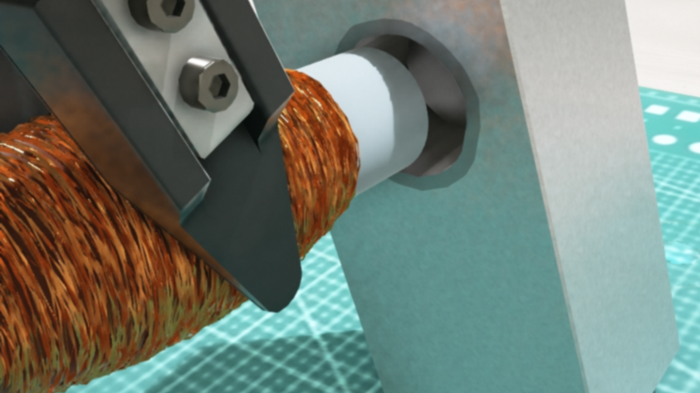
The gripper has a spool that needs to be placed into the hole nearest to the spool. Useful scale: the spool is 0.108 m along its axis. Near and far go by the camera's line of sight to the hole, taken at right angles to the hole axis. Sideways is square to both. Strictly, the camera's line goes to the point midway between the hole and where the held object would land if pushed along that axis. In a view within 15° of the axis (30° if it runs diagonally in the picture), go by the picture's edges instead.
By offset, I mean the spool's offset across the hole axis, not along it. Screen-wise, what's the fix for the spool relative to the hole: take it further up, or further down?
Take it further down on the screen.
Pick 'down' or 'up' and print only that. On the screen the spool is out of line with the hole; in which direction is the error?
up
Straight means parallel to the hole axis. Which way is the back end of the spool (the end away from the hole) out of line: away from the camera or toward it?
Toward it
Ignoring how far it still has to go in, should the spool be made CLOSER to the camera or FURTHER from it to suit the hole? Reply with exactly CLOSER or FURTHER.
CLOSER
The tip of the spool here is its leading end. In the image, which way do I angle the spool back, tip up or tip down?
Tip up
